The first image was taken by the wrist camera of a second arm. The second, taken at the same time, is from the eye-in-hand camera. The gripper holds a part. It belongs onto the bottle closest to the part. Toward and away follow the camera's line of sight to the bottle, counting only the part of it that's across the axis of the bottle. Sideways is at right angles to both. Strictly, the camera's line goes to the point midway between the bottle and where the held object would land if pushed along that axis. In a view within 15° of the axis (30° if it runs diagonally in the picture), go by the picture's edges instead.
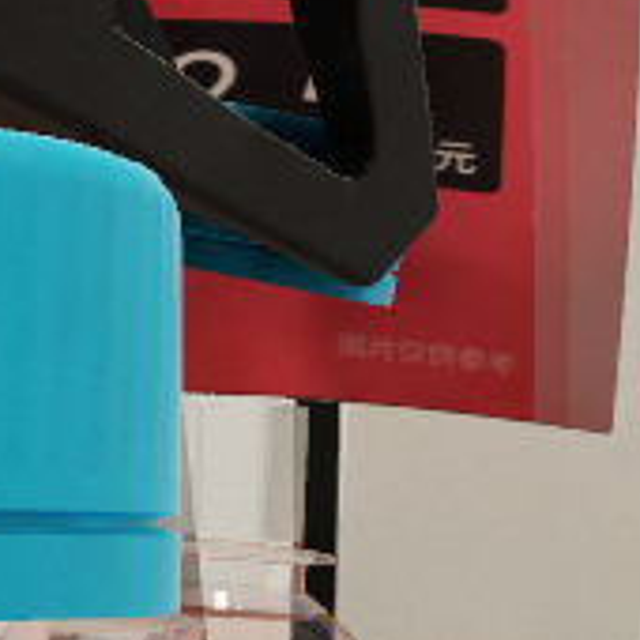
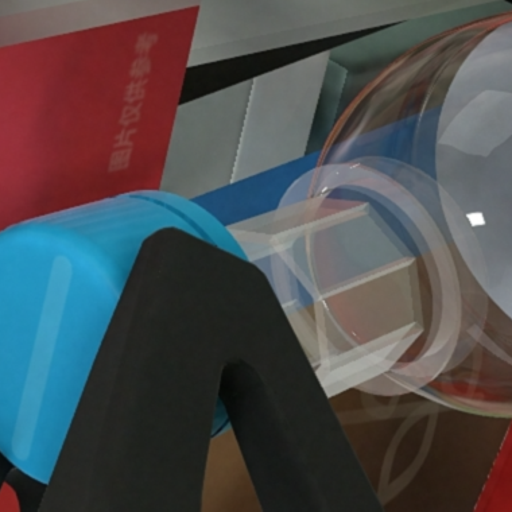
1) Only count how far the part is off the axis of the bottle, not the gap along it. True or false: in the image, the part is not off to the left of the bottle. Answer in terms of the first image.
True

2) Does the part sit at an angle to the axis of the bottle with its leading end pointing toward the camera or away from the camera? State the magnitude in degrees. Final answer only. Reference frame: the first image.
away, 10°

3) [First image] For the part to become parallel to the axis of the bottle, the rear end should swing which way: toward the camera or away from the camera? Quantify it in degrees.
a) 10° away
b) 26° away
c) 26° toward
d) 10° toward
a

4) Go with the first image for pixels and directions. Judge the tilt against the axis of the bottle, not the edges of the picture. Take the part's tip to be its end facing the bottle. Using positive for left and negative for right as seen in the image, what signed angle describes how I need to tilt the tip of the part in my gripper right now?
-8°

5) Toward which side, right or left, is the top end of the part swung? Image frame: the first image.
right
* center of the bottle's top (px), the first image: (192, 398)
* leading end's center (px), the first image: (249, 273)
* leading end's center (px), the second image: (161, 316)
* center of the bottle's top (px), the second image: (258, 318)
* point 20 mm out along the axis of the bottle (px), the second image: (134, 366)
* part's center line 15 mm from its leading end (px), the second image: (75, 347)
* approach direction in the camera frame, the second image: [0.81, -0.19, 0.55]
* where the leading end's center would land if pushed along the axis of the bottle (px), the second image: (262, 278)
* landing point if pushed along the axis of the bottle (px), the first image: (246, 402)

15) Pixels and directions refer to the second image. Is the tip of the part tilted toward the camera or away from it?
away
